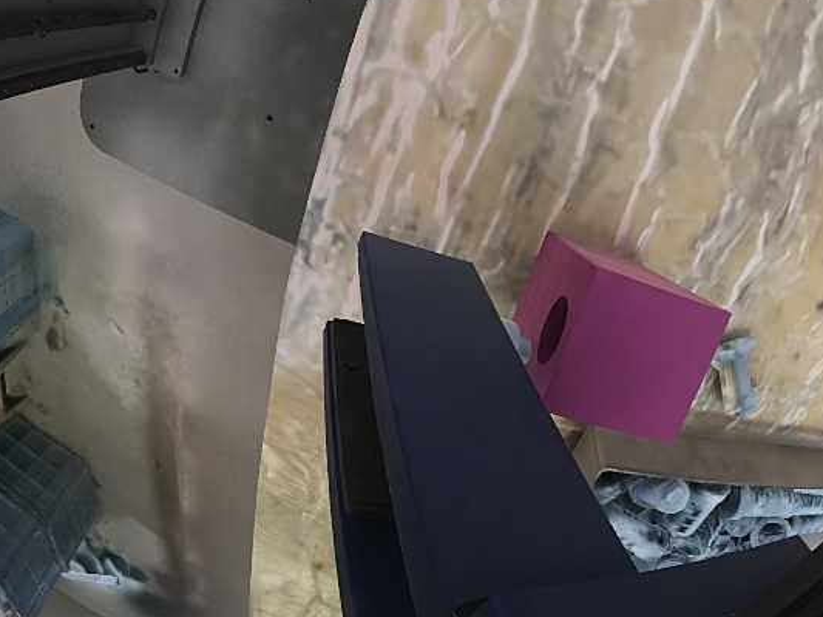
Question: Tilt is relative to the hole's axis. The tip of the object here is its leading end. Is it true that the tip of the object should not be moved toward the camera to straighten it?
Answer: No
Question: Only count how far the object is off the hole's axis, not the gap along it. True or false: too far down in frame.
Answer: True
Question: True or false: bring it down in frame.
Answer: False
